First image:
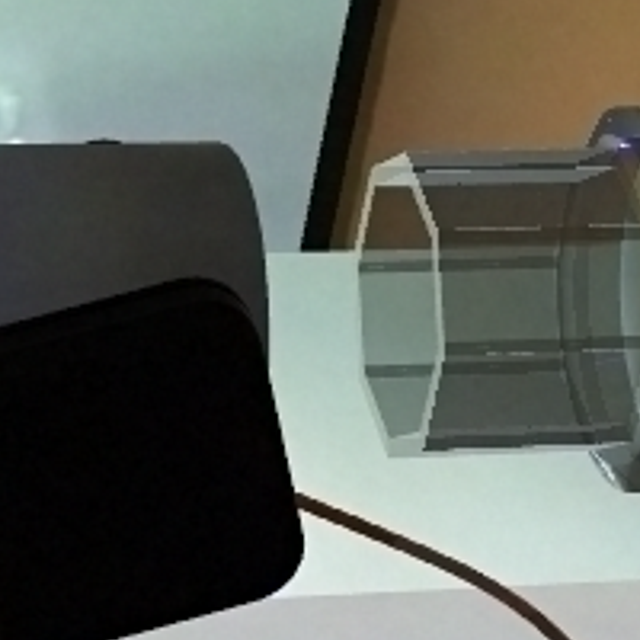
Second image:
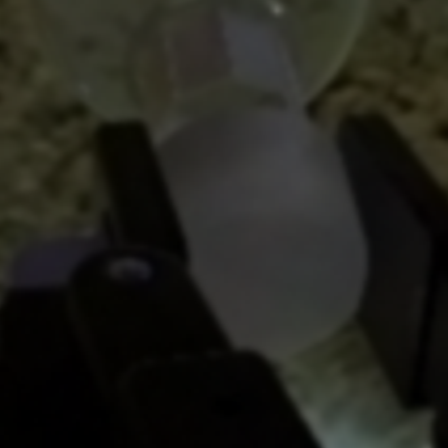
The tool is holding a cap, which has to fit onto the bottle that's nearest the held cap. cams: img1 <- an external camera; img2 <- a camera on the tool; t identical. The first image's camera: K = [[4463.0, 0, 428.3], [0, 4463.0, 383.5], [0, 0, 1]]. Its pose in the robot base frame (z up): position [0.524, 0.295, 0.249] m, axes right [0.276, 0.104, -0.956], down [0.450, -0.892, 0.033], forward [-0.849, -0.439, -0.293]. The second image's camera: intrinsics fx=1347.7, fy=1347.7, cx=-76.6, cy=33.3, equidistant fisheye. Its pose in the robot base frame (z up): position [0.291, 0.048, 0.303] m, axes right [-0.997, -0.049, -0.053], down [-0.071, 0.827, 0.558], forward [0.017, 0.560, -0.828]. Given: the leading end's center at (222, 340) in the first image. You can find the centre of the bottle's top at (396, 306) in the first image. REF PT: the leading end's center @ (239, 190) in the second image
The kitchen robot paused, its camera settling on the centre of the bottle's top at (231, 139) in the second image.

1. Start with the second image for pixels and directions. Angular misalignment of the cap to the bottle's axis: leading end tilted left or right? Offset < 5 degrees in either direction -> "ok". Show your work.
Leading end at (239, 190)
10 mm back along its center line: (251, 243)
If it were straight, that would be at (249, 242)
The difference has a component of 1.3 px right
At about 8.02 px/mm, that's 1.3 / 8.02 = 0.2 mm
Its tail end leans asin(0.2 / 10) = 1° that way, so its leading end points left
=> ok
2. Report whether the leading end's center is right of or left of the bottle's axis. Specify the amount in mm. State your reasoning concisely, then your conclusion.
Leading end at (239, 190), bottle at (231, 139)
Gap along the axis ≈ 12.9 mm
Pushed straight on, it lands at (227, 129)
Its miss has a component of 2.0 px left
Scale that way ≈ 7.23 px/mm
Offset = 2.0 / 7.23 = 0.3 mm
=> Left, 0.3 mm
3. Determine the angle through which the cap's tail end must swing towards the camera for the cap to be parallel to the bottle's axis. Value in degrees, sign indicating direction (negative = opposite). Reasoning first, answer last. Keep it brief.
Leading end at (239, 190)
10 mm back along its center line: (251, 243)
If it were straight, that would be at (249, 242)
The difference has a component of 1.5 px away from the camera
At about 5.79 px/mm, that's 1.5 / 5.79 = 0.3 mm
Its tail end leans asin(0.3 / 10) = 2° that way, so its leading end points towards the camera
=> +2
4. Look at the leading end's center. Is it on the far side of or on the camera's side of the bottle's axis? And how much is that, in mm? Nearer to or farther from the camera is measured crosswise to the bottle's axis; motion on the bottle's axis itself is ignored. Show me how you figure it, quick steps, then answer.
The second image: leading end at (239, 190), bottle at (231, 139)
The first image: leading end at (222, 340), bottle at (396, 306)
Let g be the gap along the axis, d the offset away from the second image's camera, and s the offset to the right in the second image
s ≈ -0.3 mm
In the second image it looks 6.6 mm out along the axis: 0.63 g + 0.77 d = 6.6
In the first image it looks 12.3 mm out along the axis: 0.96 g - 0.03 d + 0.28 s = 12.3
Solving: g = 12.8 mm, d = -1.9 mm
=> Camera's side, 1.9 mm
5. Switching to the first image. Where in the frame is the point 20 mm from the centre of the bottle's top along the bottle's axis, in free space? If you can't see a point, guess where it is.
(122, 314)
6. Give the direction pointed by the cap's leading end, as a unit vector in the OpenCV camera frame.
[0.96, -0.01, 0.28]
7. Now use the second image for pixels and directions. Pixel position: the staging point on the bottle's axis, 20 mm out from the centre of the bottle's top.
(251, 237)
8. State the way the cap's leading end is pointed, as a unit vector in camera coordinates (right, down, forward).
[0.03, -0.57, 0.82]
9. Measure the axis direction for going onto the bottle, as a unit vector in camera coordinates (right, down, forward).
[0.05, -0.56, 0.83]
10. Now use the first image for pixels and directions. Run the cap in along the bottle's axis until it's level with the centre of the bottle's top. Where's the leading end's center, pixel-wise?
(397, 335)
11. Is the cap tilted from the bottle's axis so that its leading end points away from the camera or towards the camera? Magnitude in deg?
Towards, 1 degree
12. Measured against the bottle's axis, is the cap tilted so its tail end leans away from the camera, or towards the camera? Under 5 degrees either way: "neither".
neither
